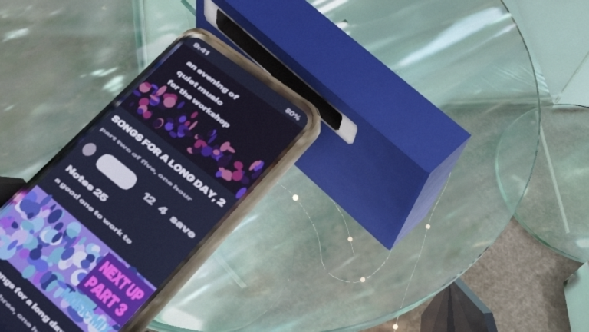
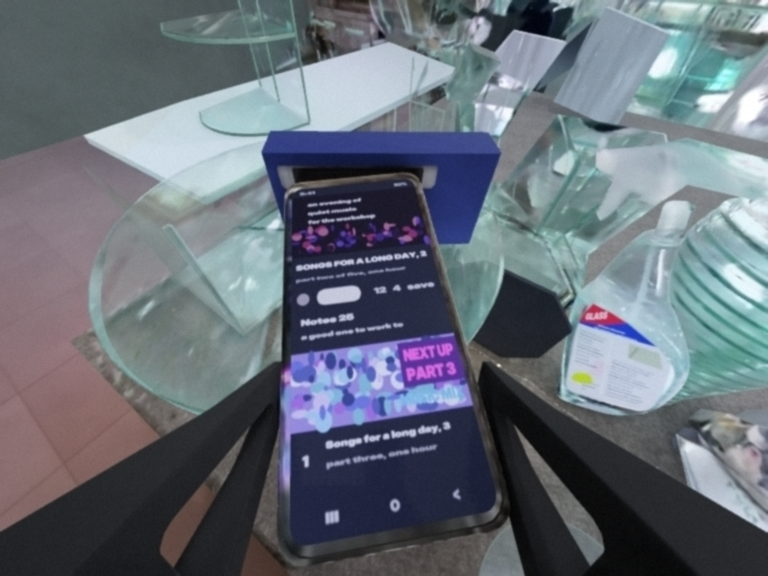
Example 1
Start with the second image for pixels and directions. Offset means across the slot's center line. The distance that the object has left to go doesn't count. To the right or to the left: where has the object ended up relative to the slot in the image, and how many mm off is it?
To the left, 3.3 mm

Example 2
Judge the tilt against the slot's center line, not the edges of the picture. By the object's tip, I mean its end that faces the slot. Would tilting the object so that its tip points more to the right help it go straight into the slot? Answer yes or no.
yes

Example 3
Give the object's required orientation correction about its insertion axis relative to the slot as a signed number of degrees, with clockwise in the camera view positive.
2°

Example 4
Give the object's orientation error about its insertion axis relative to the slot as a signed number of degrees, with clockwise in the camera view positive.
-2°

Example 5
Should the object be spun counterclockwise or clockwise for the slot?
Clockwise

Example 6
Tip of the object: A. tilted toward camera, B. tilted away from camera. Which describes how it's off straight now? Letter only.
A

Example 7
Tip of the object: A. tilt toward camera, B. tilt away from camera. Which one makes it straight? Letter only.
B

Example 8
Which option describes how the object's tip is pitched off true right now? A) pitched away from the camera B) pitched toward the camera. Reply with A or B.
B
